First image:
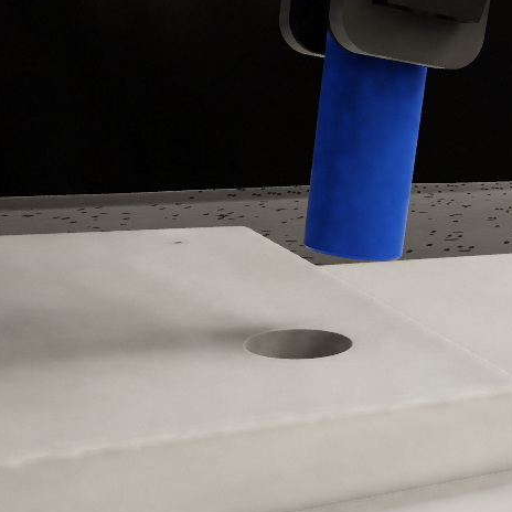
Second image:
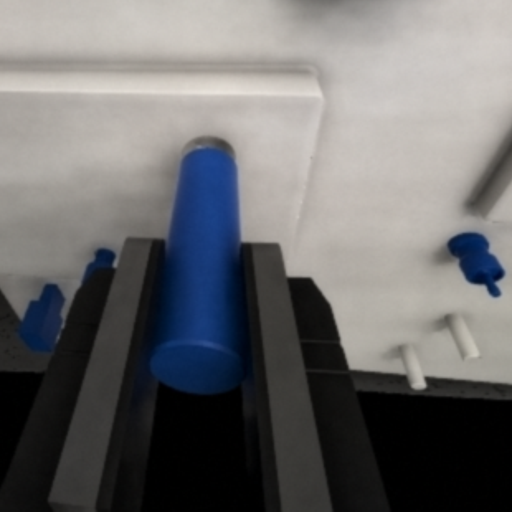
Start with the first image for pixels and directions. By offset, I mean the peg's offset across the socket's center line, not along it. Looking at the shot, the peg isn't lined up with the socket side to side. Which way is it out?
Right
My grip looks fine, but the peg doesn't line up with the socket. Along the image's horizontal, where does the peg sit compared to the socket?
To the right of it.
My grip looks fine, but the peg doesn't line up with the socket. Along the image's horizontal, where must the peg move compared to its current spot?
To the left of it.
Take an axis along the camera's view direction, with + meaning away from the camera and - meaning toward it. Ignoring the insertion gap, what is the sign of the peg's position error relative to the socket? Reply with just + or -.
+
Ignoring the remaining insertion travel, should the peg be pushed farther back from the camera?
No.
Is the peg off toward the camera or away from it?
away
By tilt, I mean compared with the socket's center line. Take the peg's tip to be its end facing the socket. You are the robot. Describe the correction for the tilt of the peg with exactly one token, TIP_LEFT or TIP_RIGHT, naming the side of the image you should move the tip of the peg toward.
TIP_RIGHT
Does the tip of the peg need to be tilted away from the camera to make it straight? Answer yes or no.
yes
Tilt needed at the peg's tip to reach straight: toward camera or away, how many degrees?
Away, 2°
